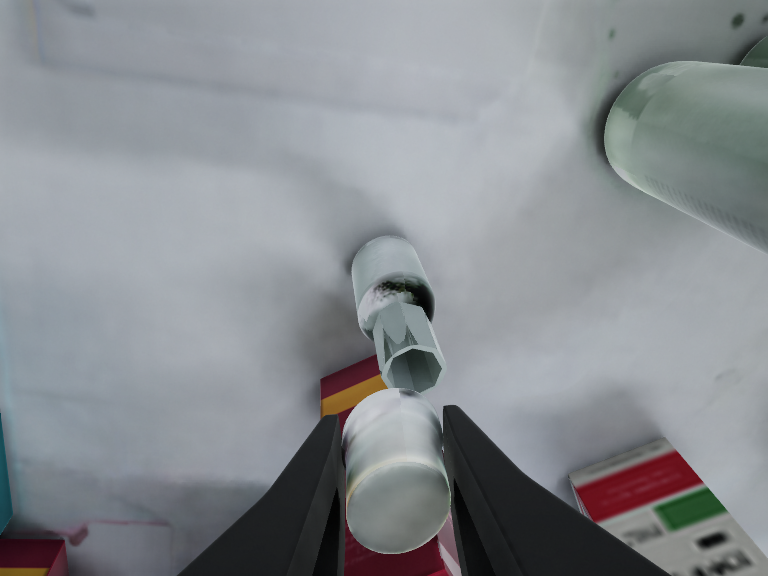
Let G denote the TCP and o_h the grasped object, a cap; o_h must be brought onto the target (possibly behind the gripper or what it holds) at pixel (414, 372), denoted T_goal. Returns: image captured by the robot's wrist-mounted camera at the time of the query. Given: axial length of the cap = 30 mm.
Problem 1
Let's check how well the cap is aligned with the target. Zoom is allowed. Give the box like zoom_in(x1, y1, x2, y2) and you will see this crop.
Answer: zoom_in(200, 266, 510, 576)
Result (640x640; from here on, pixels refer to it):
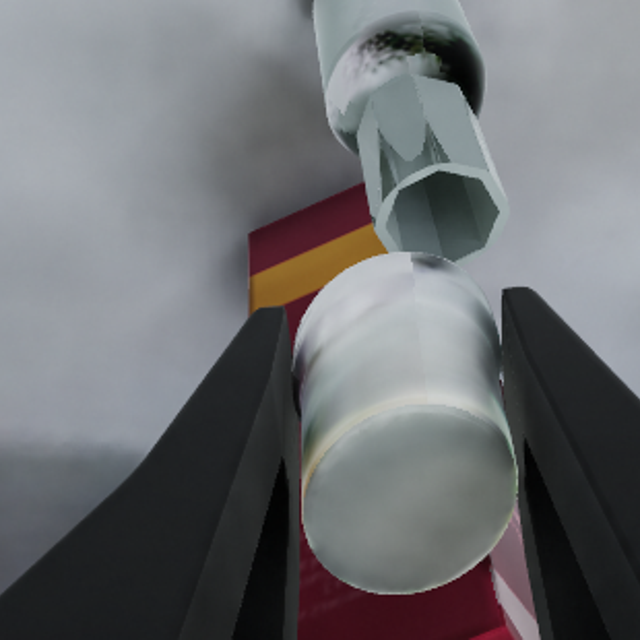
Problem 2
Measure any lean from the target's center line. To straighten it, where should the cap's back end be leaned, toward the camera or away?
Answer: It should be leaned away from the camera.
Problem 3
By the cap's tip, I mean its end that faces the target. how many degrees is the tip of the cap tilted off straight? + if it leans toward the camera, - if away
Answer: -15°
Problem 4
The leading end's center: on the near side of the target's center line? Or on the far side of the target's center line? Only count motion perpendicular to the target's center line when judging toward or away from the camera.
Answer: near side
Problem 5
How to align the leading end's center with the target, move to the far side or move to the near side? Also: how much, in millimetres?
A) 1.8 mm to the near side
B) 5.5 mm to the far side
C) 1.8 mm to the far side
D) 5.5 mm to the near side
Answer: C
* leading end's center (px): (393, 341)
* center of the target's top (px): (441, 219)
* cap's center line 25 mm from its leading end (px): (406, 471)
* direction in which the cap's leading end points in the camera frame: [-0.03, -0.19, 0.98]
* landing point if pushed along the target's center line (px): (372, 223)
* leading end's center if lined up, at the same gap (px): (474, 336)
